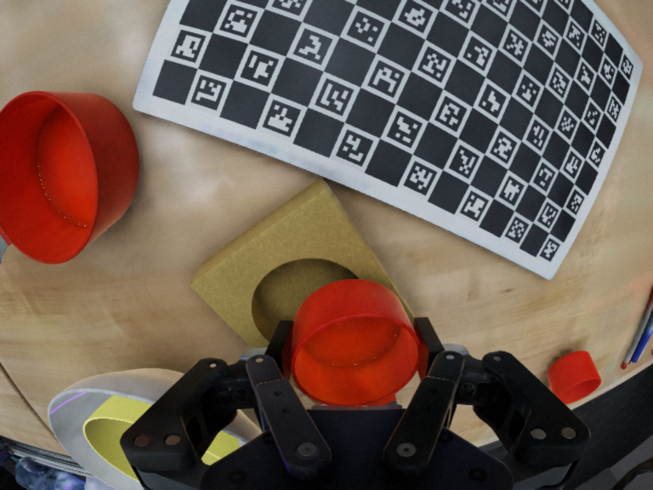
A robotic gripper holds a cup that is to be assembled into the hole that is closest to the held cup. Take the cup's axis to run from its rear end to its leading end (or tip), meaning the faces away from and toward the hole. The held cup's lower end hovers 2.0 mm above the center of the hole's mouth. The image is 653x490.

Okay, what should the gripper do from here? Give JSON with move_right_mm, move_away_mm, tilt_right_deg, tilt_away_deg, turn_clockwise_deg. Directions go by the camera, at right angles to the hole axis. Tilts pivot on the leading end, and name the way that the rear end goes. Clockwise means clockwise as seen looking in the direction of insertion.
{"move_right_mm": -19.8, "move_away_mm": -11.3, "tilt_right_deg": 0, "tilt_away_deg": 0, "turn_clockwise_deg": 0}
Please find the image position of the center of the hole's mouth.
(310, 311)
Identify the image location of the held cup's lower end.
(349, 325)
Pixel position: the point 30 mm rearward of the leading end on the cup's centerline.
(357, 362)
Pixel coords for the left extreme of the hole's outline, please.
(252, 318)
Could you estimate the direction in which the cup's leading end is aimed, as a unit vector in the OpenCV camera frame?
[-0.07, -0.40, 0.91]
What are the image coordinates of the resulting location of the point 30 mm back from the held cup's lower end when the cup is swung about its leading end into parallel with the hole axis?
(357, 362)
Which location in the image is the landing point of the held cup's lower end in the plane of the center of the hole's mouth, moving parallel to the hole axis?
(348, 322)
